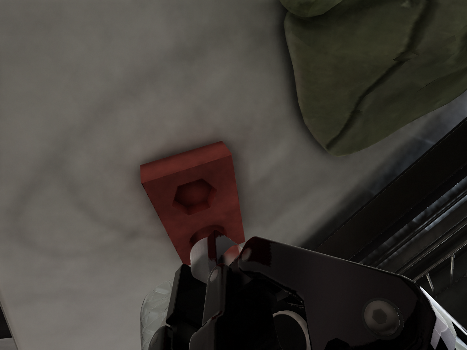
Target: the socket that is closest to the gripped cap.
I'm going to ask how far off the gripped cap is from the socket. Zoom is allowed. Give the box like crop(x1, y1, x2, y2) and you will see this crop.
crop(140, 190, 240, 290)
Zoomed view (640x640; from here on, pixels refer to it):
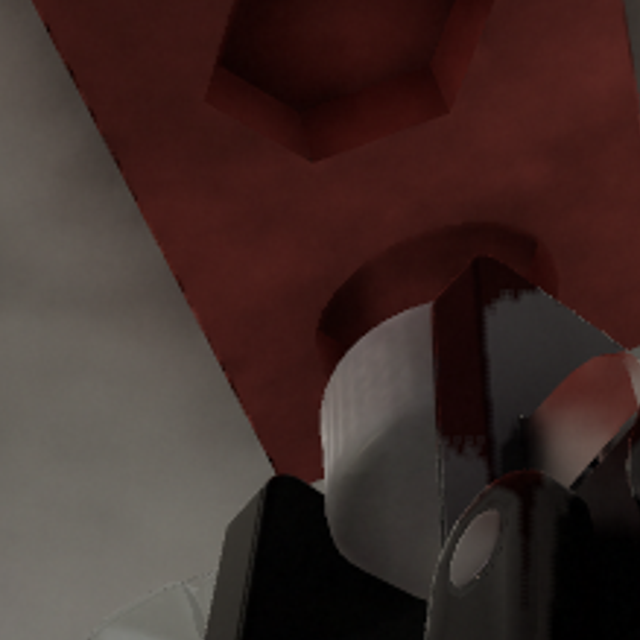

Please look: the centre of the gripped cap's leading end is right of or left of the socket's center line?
left

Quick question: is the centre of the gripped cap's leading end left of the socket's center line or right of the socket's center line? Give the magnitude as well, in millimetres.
left, 1.8 mm

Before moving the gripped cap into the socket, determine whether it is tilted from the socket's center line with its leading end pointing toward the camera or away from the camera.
away

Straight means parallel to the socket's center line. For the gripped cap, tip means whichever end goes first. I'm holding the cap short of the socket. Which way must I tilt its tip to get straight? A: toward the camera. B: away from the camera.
A

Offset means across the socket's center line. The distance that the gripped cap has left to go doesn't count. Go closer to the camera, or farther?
Farther.

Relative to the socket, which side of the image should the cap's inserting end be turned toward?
Left

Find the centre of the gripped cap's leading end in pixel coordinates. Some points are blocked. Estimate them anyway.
(454, 408)

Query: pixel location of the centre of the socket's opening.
(440, 315)

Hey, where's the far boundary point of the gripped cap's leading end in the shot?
(484, 504)

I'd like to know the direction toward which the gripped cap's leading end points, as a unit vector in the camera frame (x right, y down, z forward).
[-0.20, -0.36, 0.91]

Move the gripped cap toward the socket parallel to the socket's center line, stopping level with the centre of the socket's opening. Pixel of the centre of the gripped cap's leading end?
(416, 294)
